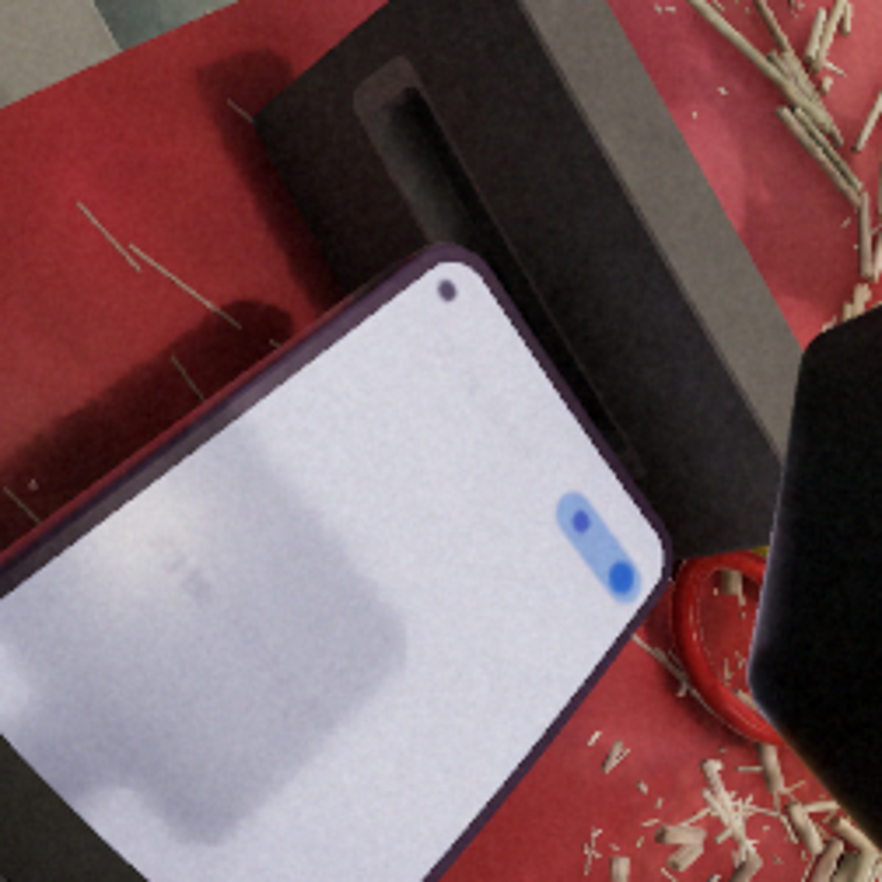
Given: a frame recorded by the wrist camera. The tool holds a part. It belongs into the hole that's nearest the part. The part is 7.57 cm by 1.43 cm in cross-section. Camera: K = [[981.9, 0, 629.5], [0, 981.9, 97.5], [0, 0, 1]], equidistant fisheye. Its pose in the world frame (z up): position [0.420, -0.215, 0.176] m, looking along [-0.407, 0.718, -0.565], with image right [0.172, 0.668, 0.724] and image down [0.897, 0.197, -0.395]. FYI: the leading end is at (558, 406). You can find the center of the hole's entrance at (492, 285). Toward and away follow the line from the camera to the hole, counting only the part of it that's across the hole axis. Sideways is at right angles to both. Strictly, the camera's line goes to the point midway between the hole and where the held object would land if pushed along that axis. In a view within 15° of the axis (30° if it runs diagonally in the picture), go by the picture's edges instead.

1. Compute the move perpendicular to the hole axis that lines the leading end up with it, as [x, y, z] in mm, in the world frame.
[-20.5, -11.9, -6.7]
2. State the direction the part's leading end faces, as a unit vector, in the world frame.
[-0.57, 0.82, 0.08]
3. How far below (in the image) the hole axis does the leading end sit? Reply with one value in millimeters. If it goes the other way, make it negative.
+24.6
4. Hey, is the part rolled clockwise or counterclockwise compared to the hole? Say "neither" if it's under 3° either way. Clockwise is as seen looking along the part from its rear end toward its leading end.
neither
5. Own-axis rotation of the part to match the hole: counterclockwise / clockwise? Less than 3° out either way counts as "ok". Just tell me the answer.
ok
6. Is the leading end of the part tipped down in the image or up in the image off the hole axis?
up
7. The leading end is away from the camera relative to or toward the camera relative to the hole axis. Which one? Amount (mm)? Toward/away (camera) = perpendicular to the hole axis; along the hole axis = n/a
toward, 0.9 mm
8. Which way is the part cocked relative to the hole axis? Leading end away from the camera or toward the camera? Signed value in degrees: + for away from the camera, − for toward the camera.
-6
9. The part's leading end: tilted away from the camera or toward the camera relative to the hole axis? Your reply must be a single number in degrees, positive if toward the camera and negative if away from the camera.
+6
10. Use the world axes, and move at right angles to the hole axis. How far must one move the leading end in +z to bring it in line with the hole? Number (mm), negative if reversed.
-6.7
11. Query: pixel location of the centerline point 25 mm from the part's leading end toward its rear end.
(473, 495)
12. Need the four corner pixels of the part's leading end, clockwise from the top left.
(436, 262), (479, 244), (679, 539), (629, 543)
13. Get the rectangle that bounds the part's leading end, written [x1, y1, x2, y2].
[436, 244, 679, 543]
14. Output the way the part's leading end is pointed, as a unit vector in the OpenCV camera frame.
[0.51, -0.38, 0.77]
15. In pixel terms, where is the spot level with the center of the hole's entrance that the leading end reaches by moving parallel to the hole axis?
(580, 386)
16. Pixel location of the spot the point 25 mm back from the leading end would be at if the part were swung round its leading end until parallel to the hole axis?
(474, 484)
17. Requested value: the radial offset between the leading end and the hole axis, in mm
24.6 mm
